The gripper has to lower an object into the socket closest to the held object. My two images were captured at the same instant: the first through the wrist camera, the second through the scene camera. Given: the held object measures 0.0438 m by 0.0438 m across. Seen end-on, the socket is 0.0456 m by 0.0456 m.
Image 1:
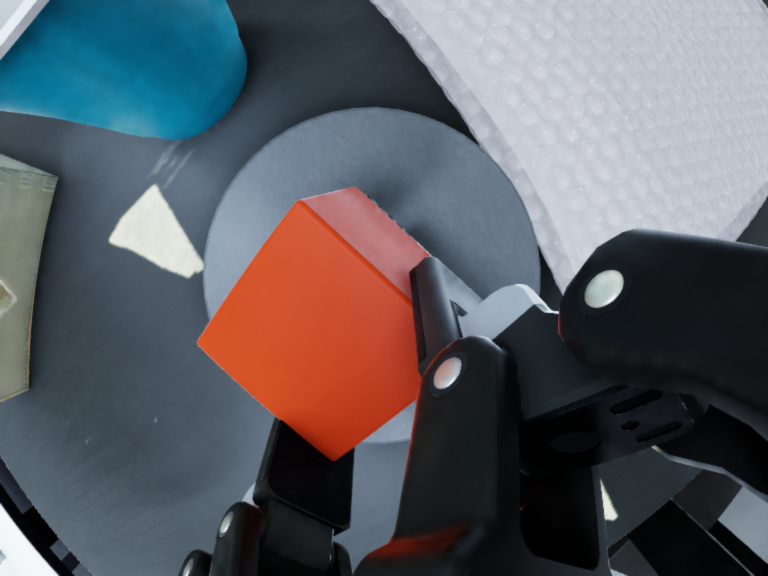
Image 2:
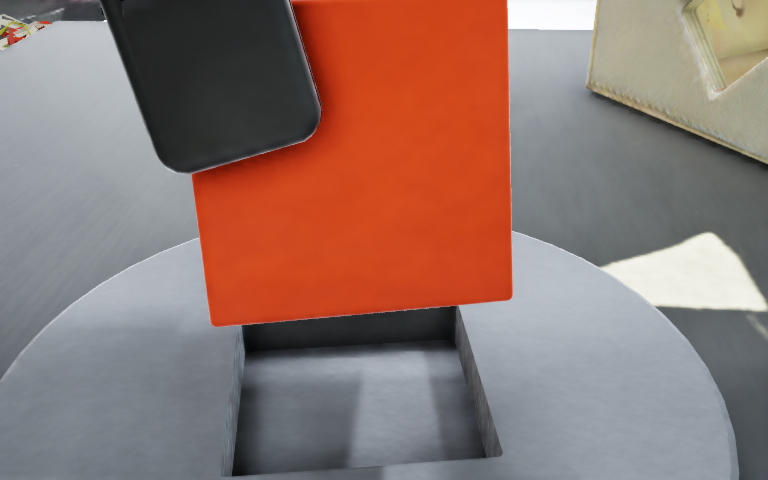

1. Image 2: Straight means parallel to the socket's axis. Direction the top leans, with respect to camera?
Away from the camera.
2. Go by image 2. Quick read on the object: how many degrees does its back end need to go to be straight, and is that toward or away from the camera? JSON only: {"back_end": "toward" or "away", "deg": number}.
{"back_end": "toward", "deg": 15}
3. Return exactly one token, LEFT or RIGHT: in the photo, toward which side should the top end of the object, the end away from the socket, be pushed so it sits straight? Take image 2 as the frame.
RIGHT
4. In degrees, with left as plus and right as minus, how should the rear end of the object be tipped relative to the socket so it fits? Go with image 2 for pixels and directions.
-2°
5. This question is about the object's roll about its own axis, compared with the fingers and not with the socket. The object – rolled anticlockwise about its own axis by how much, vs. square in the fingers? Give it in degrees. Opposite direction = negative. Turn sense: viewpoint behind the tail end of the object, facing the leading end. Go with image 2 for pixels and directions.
1
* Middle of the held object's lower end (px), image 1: [362, 287]
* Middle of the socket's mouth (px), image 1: [368, 281]
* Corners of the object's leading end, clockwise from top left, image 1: [355, 185], [464, 287], [369, 375], [271, 287]
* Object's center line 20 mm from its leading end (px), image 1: [345, 310]
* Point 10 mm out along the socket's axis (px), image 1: [366, 284]
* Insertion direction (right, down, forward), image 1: [0.01, -0.10, 0.99]
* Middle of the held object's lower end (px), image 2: [355, 271]
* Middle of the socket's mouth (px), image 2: [355, 373]
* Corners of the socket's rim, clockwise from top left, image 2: [240, 310], [456, 297], [504, 456], [218, 477]
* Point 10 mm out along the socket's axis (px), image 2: [353, 330]
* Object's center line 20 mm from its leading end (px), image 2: [347, 155]
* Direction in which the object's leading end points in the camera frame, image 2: [0.06, 0.96, 0.26]
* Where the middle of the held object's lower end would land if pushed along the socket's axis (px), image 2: [358, 372]
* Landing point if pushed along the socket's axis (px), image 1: [366, 281]
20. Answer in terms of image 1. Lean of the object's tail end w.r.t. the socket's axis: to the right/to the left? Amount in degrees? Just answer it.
Left, 9°
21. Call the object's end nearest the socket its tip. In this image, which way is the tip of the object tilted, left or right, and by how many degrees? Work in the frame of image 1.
Right, 9 degrees
